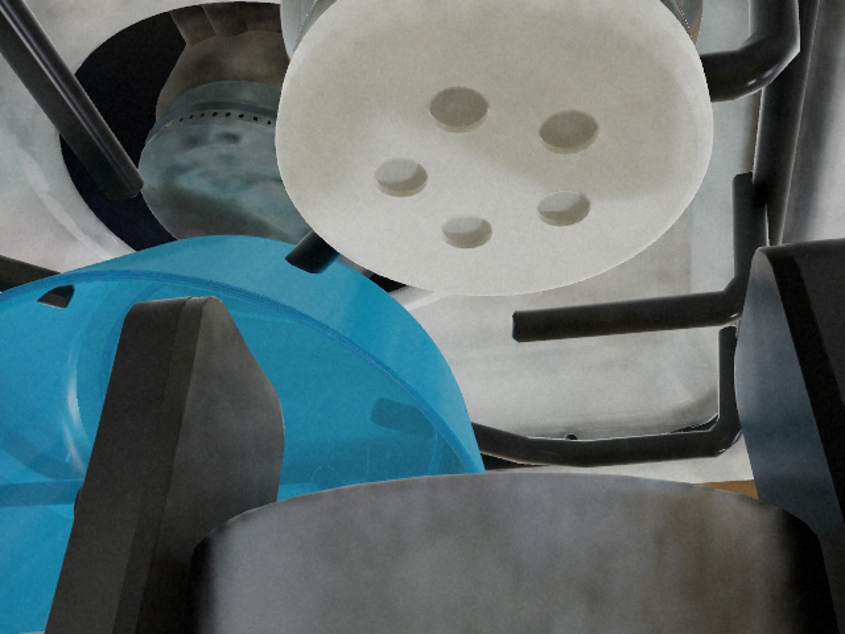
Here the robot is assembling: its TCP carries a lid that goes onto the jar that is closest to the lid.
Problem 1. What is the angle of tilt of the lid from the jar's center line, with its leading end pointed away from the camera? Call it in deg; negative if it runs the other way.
-7
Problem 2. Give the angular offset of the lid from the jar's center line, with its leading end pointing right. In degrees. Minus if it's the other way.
-1
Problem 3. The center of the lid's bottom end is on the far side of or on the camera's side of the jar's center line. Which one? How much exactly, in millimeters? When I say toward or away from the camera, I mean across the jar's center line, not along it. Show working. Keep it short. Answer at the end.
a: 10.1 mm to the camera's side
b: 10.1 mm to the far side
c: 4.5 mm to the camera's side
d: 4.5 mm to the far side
Leading end at [498, 564], jar at [491, 175]
Gap along the axis ≈ 34.4 mm
Pushed straight on, it lands at [490, 208]
Its miss has a component of 32.9 px away from the camera
Scale that way ≈ 7.37 px/mm
Offset = 32.9 / 7.37 = 4.5 mm
Answer: d
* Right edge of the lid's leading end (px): [804, 557]
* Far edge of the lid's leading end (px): [499, 617]
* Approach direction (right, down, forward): [0.03, -0.82, 0.57]
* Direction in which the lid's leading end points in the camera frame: [0.00, -0.88, 0.47]
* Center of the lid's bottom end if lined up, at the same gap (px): [499, 541]
